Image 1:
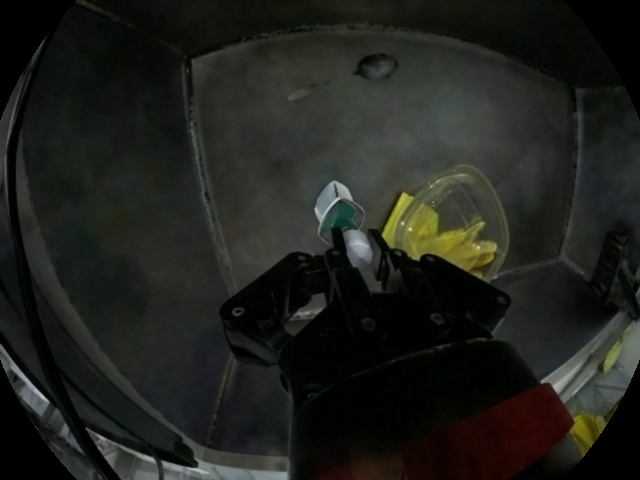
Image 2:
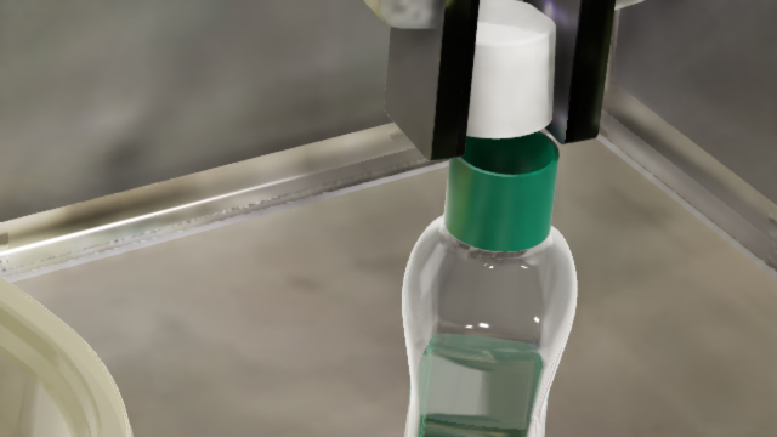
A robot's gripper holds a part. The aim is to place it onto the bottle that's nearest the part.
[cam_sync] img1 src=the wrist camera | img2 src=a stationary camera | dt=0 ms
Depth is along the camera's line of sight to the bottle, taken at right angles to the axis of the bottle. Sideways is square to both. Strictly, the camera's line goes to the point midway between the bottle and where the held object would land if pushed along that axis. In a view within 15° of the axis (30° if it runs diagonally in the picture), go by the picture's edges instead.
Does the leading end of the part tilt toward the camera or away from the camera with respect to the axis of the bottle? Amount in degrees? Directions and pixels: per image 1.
7° toward
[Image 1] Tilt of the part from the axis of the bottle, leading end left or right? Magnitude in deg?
3° right
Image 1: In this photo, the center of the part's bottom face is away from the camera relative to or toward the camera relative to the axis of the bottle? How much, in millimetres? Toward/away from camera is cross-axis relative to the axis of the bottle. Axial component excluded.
3 mm away
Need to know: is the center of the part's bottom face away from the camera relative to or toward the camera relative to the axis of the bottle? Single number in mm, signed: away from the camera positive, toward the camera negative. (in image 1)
3
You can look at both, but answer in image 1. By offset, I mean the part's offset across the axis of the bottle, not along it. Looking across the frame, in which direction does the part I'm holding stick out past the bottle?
To the right.
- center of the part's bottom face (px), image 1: (352, 243)
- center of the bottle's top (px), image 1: (347, 237)
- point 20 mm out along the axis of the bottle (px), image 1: (351, 248)
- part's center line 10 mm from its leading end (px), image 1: (354, 250)
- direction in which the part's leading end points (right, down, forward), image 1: [-0.05, -0.50, 0.86]
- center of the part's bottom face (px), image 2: (490, 114)
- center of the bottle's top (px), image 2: (505, 149)
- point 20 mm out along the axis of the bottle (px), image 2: (515, 54)
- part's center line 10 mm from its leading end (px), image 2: (492, 63)
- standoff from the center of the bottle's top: 7 mm
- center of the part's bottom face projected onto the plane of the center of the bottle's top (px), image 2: (487, 147)
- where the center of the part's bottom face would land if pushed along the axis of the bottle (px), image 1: (350, 239)
